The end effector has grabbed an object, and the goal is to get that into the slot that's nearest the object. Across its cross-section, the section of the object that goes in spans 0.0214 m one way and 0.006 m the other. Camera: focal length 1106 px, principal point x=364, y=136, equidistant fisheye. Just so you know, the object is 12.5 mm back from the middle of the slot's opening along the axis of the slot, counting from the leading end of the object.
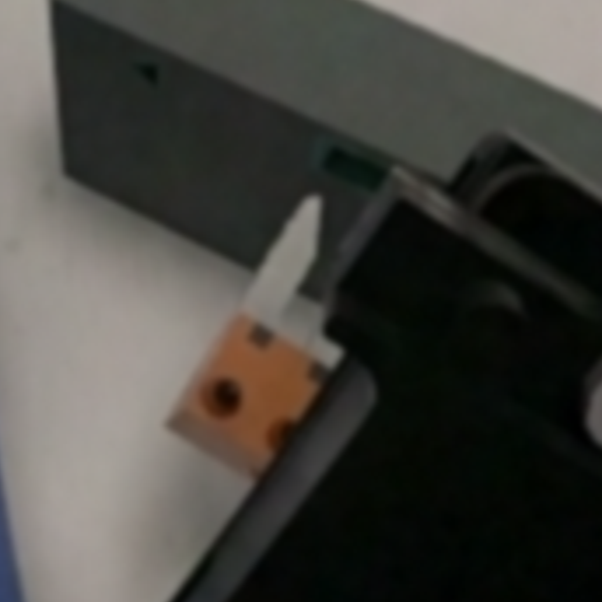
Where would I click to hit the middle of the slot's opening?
x=377, y=180

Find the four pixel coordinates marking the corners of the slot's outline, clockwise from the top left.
x=325, y=140, x=439, y=193, x=429, y=220, x=319, y=168

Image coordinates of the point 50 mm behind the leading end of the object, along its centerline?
x=227, y=444

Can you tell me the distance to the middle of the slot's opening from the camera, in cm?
22.2 cm

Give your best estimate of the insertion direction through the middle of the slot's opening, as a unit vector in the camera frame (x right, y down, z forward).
[0.41, -0.68, 0.61]

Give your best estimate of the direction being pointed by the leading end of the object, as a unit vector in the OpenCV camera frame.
[0.43, -0.72, 0.54]

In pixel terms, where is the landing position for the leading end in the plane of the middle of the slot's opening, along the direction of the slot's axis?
x=376, y=182

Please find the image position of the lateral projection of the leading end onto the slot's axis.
x=352, y=225

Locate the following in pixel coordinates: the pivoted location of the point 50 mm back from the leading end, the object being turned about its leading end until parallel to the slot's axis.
x=229, y=436

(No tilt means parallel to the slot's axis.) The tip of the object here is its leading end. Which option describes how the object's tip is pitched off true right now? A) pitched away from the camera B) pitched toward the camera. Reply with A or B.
B

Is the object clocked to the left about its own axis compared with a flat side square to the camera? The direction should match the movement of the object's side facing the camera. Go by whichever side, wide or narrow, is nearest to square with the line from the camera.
no

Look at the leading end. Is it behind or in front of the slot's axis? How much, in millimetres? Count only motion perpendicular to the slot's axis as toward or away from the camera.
behind, 0.5 mm

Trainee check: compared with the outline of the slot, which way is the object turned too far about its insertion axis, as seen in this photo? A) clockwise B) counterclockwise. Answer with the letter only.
A

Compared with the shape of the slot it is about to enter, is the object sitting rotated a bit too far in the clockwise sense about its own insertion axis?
Yes
